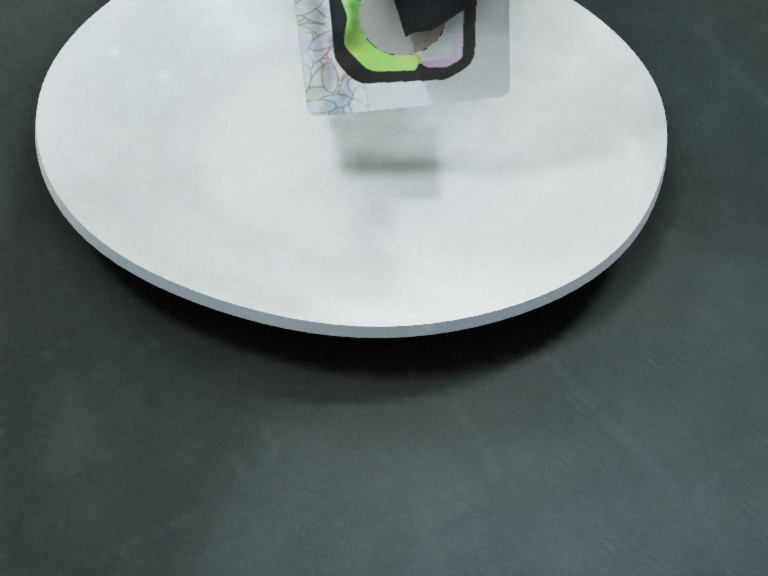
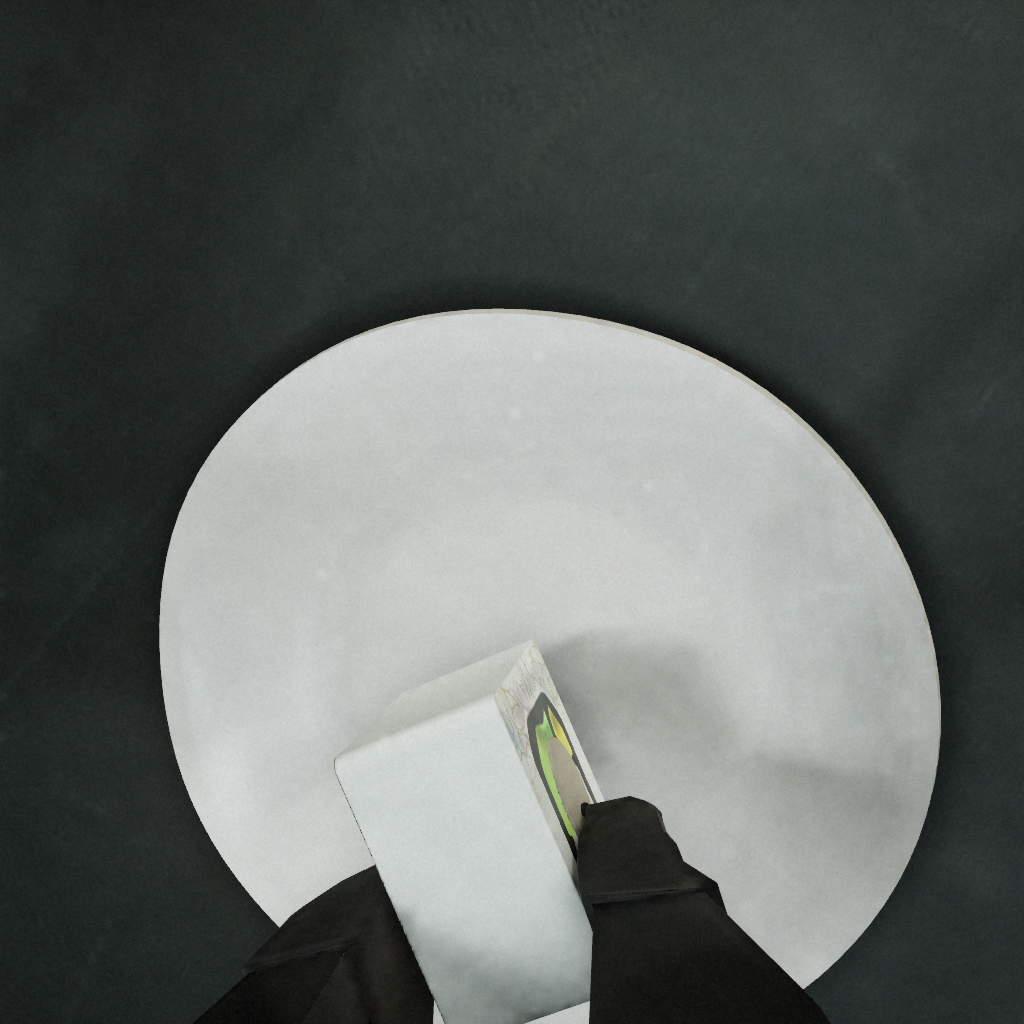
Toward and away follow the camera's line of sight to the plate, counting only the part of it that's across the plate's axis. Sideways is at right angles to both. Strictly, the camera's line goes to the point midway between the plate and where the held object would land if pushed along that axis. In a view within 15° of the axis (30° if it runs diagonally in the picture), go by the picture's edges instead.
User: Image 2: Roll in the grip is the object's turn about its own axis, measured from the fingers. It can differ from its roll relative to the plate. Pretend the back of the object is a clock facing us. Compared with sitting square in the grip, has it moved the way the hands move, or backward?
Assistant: It has moved backward, 9°.
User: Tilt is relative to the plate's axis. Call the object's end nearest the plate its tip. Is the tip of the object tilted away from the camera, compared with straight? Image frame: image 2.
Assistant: Yes
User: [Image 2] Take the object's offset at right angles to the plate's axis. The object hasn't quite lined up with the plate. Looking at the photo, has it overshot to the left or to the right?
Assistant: It has overshot to the right.
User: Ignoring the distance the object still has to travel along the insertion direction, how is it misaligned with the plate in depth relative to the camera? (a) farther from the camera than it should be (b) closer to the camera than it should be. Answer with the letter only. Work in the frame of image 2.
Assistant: a
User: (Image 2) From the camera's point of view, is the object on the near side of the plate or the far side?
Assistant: The far side.
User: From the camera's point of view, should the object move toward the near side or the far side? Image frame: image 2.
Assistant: Toward the near side.
